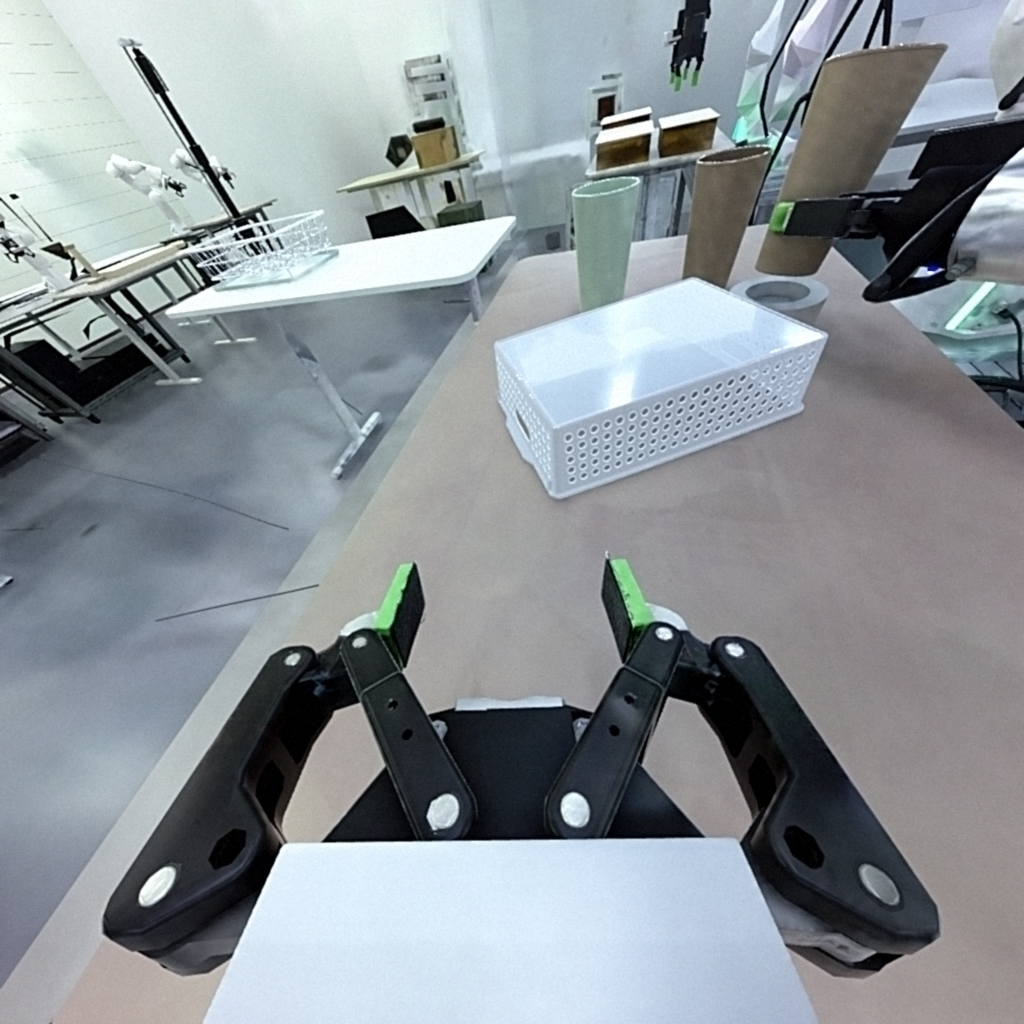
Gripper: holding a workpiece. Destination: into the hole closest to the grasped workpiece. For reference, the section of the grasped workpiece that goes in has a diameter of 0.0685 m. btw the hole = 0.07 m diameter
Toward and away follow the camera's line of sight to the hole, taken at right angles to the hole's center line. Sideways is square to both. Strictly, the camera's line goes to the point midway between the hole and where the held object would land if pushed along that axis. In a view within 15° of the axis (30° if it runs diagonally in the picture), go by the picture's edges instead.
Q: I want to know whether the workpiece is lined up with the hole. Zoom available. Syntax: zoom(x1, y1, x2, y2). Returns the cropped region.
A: zoom(610, 30, 1010, 430)
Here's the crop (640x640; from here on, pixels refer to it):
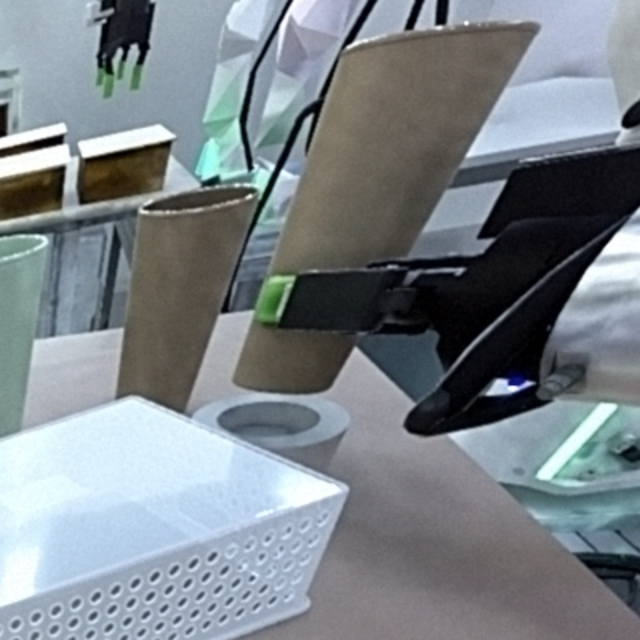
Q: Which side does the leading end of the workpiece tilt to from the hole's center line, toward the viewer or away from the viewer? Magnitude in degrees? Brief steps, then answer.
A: If it were straight, the workpiece would be seen about 72° from end-on
It's seen about 81° from end-on
Its tail end leans 81 - 72 = 9° away from the viewer, so its leading end points toward the viewer
Answer: toward, 9°
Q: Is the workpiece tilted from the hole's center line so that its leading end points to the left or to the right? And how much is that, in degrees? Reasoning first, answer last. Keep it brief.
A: Leading end at (278, 385)
50 mm back along its center line: (317, 300)
If it were straight, that would be at (310, 302)
The difference has a component of 6.2 px to the right
At about 1.75 px/mm, that's 6.2 / 1.75 = 3.5 mm
Its tail end leans asin(3.5 / 50) = 4° that way, so its leading end points to the left
Answer: left, 4°
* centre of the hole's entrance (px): (267, 418)
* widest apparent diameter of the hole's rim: 104 px
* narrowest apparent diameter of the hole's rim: 36 px
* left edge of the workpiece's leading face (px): (231, 382)
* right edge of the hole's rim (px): (320, 419)
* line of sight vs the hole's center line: 70°
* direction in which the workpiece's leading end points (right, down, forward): [0.03, 0.70, 0.71]
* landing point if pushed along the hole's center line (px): (265, 419)
